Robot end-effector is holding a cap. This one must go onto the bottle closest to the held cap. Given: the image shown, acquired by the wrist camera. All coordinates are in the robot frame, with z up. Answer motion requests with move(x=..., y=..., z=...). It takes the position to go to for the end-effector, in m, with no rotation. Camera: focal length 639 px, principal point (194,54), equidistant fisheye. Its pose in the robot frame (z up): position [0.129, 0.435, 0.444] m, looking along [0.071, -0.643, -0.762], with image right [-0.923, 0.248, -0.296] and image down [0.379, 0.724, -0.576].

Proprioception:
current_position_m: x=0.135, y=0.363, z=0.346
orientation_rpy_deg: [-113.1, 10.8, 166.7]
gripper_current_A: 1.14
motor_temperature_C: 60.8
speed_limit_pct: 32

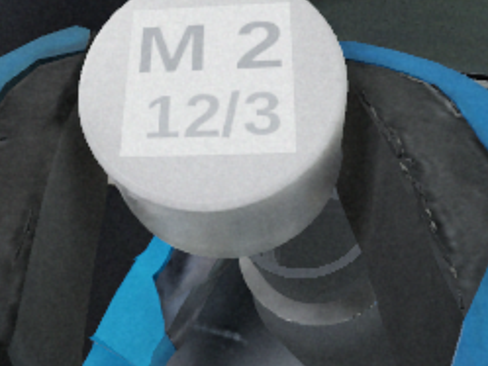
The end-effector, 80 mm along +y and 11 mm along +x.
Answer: move(x=0.146, y=0.443, z=0.346)

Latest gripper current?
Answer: 1.14 A

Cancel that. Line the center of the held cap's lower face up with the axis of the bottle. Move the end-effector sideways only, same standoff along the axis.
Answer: move(x=0.126, y=0.363, z=0.346)
